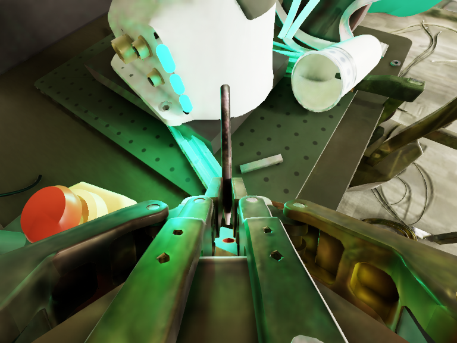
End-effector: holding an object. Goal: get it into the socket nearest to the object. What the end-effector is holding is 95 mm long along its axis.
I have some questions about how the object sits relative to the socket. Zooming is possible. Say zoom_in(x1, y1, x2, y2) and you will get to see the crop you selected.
zoom_in(170, 160, 270, 260)
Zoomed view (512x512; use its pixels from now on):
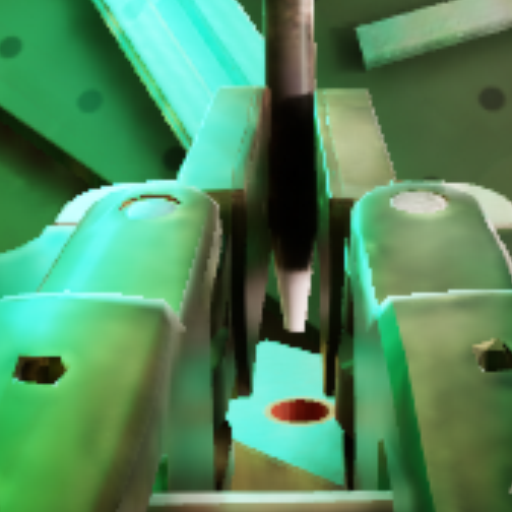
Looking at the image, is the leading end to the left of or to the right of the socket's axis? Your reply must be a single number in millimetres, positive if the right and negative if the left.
0.1
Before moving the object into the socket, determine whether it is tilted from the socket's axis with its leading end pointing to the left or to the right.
Left
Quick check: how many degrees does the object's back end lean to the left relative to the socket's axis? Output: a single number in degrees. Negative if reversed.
-3
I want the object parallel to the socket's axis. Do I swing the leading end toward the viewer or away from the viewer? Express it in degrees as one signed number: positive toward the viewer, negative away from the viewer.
-1
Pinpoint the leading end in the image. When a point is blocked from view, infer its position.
(294, 330)
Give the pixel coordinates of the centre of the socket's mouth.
(300, 410)
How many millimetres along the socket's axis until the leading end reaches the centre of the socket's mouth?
10.8 mm
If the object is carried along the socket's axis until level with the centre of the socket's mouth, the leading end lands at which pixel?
(300, 411)
